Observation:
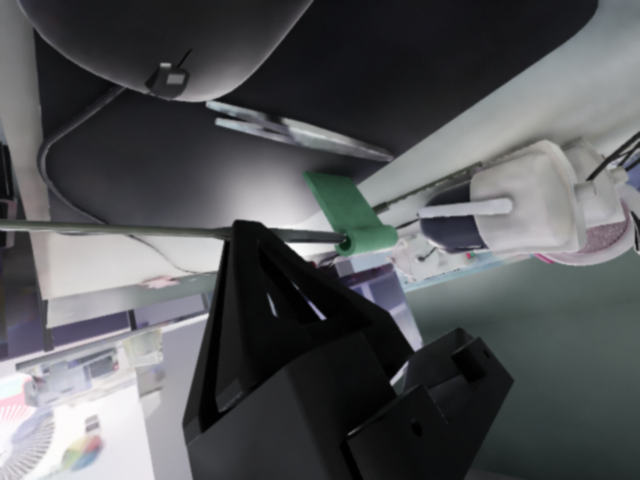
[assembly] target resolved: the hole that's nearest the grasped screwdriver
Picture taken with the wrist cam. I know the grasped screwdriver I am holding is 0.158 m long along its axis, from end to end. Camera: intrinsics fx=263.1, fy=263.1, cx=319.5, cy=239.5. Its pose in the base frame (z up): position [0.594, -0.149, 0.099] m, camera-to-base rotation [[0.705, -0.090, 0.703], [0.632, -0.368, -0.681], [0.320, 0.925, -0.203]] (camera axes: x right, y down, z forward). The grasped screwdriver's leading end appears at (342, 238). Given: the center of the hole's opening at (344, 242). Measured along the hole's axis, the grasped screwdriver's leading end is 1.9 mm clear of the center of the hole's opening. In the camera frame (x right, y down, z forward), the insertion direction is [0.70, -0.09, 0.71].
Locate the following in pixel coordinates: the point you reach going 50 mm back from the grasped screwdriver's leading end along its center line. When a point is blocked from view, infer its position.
(286, 236)

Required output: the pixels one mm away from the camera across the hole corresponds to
1.1

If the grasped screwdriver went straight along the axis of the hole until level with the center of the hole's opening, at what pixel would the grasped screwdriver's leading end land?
(344, 238)

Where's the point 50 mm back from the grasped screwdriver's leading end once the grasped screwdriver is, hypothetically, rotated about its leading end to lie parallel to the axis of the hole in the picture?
(285, 245)

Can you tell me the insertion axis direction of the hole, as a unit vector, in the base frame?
[1.00, -0.01, 0.00]

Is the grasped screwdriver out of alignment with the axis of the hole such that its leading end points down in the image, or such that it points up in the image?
Down

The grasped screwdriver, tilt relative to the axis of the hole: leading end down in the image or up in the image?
Down

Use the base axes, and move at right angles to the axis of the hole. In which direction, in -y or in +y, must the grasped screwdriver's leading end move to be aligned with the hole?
-y

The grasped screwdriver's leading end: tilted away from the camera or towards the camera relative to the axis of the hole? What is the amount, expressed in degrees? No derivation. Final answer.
Away, 1.6°

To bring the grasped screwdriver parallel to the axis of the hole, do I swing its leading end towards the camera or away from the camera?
Towards

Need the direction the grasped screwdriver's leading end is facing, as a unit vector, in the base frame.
[0.99, -0.07, 0.09]
